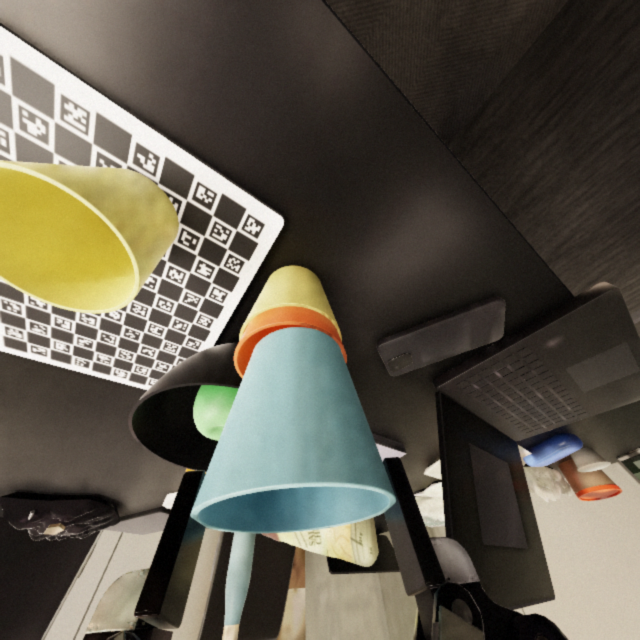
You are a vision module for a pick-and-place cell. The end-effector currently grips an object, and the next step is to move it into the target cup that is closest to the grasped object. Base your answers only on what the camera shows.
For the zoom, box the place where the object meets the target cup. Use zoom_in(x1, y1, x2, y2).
zoom_in(110, 230, 460, 580)
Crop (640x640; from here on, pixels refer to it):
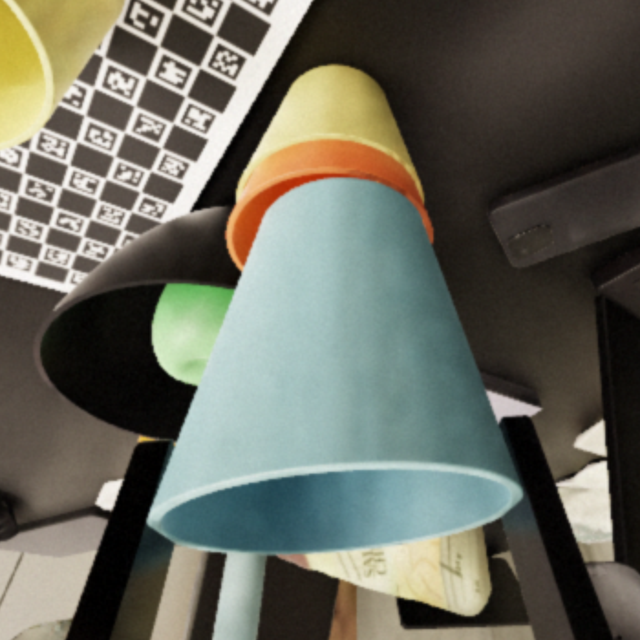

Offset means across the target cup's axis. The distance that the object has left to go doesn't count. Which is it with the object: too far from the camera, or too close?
Too close to the camera, 11 mm.

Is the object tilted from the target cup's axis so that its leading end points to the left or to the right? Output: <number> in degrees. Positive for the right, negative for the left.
-1

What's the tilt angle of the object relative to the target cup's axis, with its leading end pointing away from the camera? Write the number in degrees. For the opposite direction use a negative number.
-2
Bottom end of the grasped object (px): [343, 234]
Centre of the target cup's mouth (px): [332, 246]
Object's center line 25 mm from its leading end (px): [343, 295]
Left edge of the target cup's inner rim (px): [233, 245]
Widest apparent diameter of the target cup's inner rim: 192 px
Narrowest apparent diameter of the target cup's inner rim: 127 px
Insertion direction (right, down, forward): [-0.06, -0.62, 0.78]
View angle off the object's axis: 50 deg
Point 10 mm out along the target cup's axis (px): [331, 268]
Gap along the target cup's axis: 4 mm
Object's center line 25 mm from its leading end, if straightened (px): [342, 293]
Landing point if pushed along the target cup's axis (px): [343, 226]
